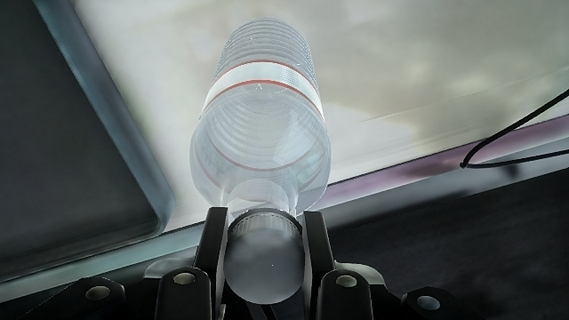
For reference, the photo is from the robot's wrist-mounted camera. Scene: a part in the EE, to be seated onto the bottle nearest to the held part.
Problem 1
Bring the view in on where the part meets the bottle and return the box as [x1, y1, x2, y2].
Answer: [180, 160, 330, 310]
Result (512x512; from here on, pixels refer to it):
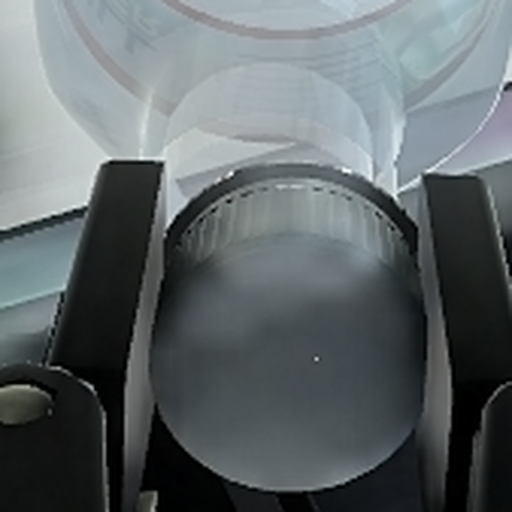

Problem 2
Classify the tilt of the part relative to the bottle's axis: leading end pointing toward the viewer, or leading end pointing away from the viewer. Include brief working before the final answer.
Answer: If it were straight, the part would be seen about 38° from end-on
It's seen about 25° from end-on
Its back end leans 38 - 25 = 13° toward the viewer, so its leading end points away from the viewer
Final answer: away

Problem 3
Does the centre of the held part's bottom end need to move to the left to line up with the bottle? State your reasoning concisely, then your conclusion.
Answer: Leading end at [292, 289], bottle at [264, 226]
Gap along the axis ≈ 6.9 mm
Pushed straight on, it lands at [294, 246]
Its miss has a component of 30.8 px to the right
Scale that way ≈ 9.98 px/mm
Offset = 30.8 / 9.98 = 3.1 mm
Final answer: yes

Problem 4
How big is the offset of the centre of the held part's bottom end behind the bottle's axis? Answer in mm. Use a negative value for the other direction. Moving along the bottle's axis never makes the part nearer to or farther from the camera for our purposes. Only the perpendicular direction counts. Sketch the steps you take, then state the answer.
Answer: Leading end at [292, 289], bottle at [264, 226]
Gap along the axis ≈ 6.9 mm
Pushed straight on, it lands at [294, 246]
Its miss has a component of 18.0 px away from the viewer
Scale that way ≈ 8.09 px/mm
Offset = 18.0 / 8.09 = 2.2 mm
Final answer: +2.2

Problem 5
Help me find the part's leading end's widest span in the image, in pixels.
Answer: 282 px

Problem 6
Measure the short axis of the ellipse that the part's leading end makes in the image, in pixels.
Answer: 257 px

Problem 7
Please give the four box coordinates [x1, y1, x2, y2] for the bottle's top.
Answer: [153, 133, 375, 314]

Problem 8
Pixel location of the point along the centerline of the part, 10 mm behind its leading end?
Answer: [292, 336]

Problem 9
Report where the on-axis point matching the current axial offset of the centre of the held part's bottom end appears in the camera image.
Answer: [261, 269]

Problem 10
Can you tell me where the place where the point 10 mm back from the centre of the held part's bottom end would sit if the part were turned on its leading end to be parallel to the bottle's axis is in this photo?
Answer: [290, 357]

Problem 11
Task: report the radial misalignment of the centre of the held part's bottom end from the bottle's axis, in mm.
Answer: 3.8 mm
